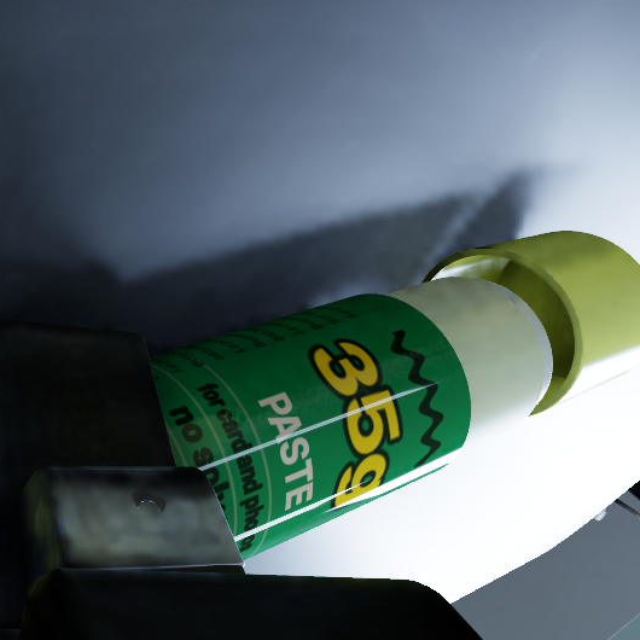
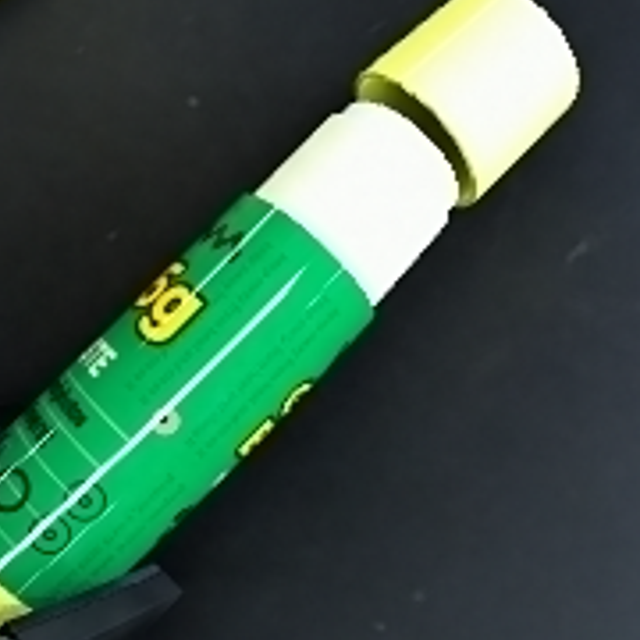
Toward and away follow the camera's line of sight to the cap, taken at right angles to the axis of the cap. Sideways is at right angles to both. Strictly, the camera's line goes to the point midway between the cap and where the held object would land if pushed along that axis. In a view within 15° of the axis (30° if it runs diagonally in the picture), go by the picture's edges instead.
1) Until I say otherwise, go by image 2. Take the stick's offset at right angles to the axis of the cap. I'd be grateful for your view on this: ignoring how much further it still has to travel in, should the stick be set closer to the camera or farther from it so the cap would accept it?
farther
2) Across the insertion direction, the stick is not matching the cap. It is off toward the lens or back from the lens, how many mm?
Toward the lens, 1.9 mm.
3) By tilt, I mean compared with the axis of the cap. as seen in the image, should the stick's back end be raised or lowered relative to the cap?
it should be raised.
